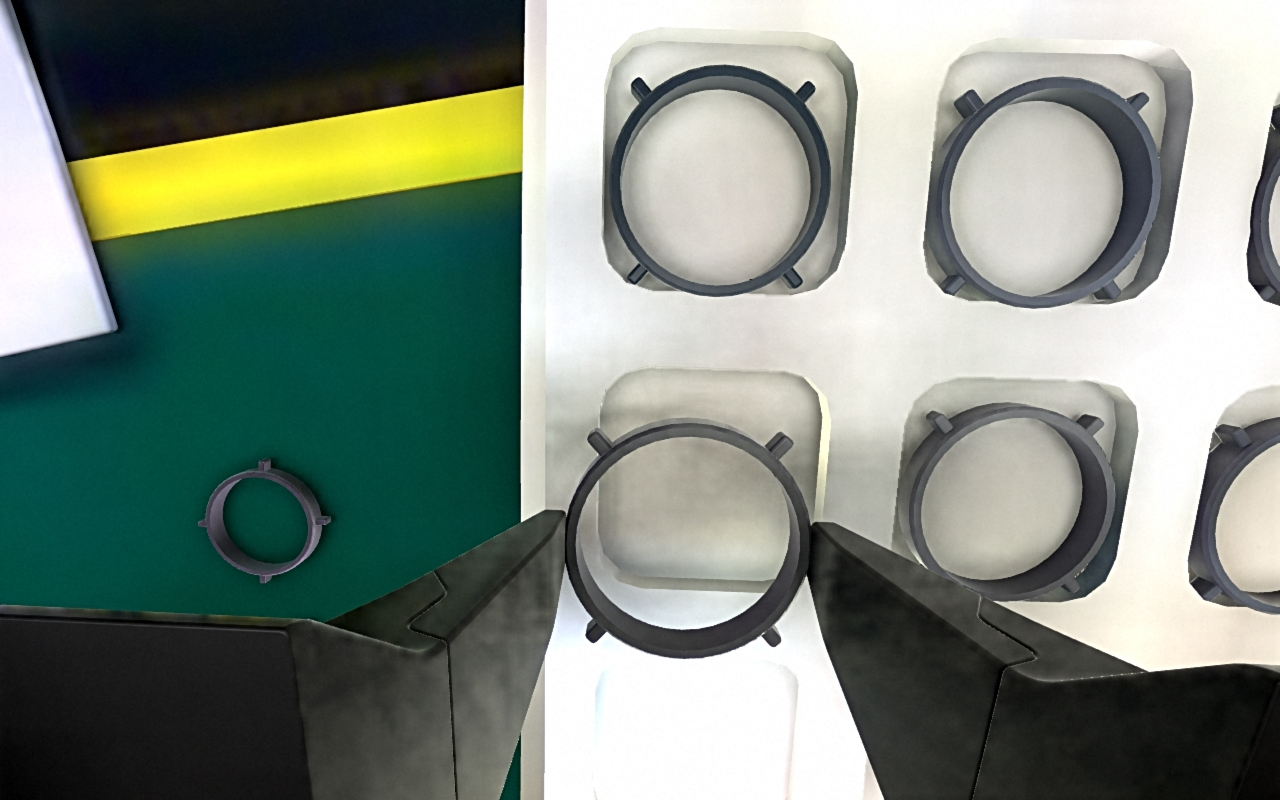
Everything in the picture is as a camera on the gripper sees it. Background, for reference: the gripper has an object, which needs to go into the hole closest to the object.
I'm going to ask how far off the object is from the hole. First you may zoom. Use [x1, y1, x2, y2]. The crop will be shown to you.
[370, 220, 940, 790]
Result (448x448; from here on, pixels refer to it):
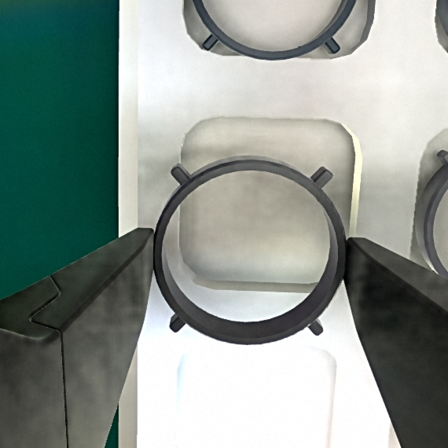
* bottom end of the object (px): x=247, y=245
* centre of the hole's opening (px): x=267, y=206
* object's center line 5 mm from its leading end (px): x=248, y=252
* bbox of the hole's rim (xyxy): [175, 112, 366, 295]
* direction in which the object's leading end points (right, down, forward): [0.00, -0.14, 0.99]
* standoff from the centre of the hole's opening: 18.0 mm
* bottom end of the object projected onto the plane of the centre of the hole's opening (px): x=243, y=221

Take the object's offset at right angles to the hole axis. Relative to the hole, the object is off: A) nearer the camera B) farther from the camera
B
